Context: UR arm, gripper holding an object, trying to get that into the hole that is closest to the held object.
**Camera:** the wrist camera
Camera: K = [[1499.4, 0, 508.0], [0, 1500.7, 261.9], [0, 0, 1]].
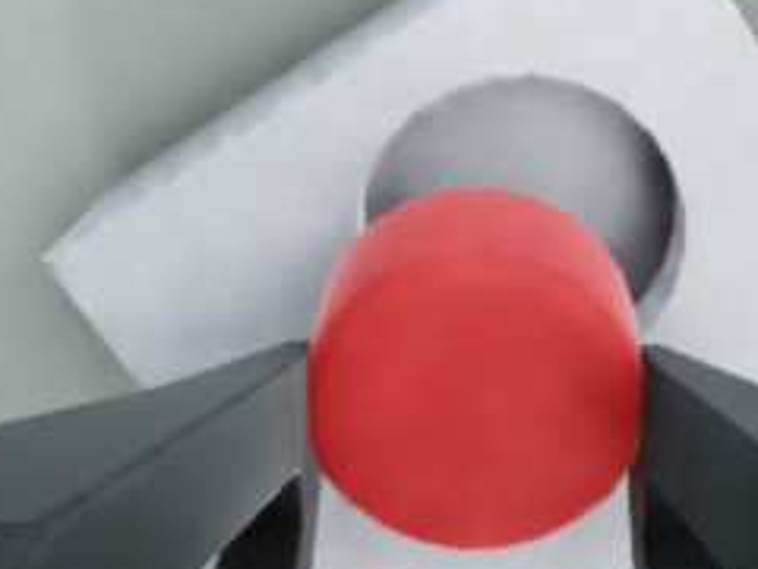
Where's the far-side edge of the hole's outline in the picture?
(521, 391)
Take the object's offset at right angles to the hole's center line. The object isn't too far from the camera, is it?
Yes, it is.
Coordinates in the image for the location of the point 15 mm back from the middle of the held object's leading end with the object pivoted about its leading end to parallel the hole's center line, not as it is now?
(475, 395)
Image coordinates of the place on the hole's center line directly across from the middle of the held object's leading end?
(523, 271)
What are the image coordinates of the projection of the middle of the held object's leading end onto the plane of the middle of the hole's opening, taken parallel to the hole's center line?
(478, 297)
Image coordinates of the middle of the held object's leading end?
(477, 335)
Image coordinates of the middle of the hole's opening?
(521, 237)
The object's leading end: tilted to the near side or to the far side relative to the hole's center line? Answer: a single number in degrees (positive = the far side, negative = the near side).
-6
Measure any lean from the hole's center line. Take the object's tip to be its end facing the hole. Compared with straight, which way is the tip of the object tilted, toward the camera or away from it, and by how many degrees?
Toward the camera, 6°
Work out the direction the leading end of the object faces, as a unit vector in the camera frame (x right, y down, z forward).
[0.00, -0.40, 0.91]
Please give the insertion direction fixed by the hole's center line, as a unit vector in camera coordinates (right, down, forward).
[-0.01, -0.30, 0.95]
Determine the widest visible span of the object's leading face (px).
317 px
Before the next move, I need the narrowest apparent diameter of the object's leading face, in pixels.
282 px
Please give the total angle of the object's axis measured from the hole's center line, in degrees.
6°
